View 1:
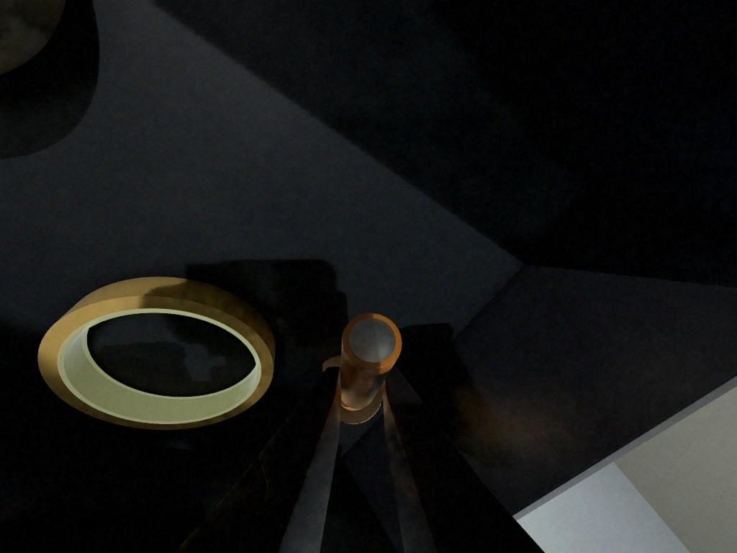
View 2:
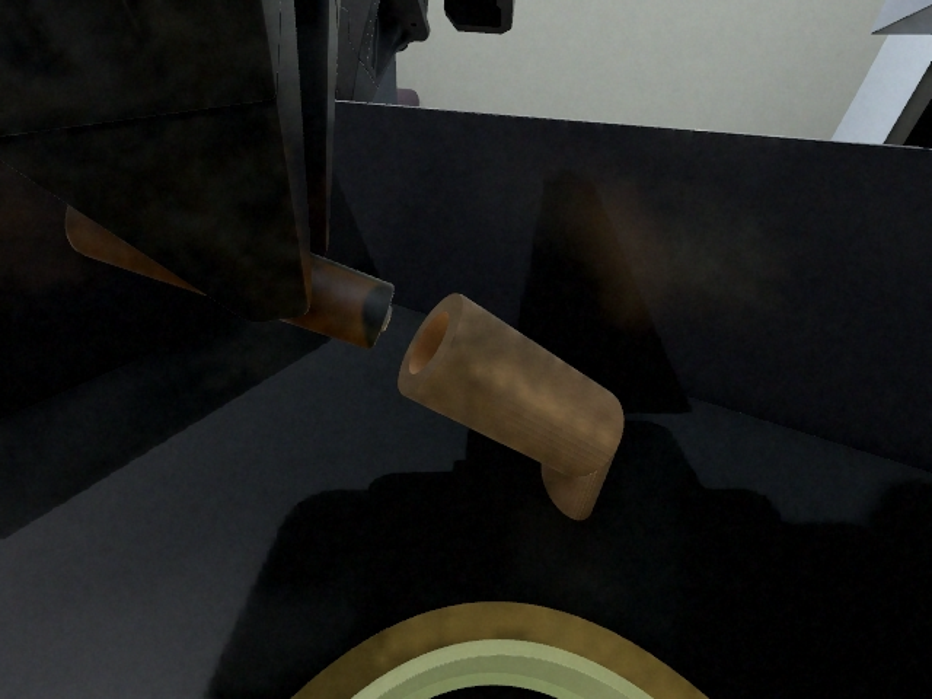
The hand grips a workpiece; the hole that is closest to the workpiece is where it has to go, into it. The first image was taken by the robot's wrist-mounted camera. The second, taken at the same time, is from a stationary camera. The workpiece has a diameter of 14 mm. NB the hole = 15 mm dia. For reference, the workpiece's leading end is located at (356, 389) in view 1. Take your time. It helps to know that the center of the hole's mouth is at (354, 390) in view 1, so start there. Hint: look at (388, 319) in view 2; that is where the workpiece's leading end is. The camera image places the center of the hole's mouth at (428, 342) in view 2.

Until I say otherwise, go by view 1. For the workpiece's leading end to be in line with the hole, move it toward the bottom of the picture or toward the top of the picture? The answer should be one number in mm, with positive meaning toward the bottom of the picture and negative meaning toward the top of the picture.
0.2
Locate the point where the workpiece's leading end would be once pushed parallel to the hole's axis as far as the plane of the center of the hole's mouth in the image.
(354, 389)
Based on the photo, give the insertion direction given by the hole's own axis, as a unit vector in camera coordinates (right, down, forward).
[-0.14, 0.40, 0.91]
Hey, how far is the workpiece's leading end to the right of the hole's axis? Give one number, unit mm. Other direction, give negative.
0.2
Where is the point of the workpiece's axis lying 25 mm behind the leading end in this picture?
(362, 370)
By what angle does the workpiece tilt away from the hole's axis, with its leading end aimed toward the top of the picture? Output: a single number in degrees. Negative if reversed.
-12
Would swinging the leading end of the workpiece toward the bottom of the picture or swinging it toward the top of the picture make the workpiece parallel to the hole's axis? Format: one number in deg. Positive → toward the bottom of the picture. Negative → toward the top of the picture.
-12
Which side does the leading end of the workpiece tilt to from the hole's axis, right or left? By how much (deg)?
2° right
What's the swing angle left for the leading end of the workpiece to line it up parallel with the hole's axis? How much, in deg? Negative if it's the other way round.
2
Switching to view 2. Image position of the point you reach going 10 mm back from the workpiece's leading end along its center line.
(339, 302)
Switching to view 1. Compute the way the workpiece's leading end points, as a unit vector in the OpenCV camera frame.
[-0.11, 0.58, 0.81]
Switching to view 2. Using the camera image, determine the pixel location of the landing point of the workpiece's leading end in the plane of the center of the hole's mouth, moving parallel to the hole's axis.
(427, 342)
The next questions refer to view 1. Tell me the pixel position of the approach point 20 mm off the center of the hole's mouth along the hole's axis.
(359, 389)
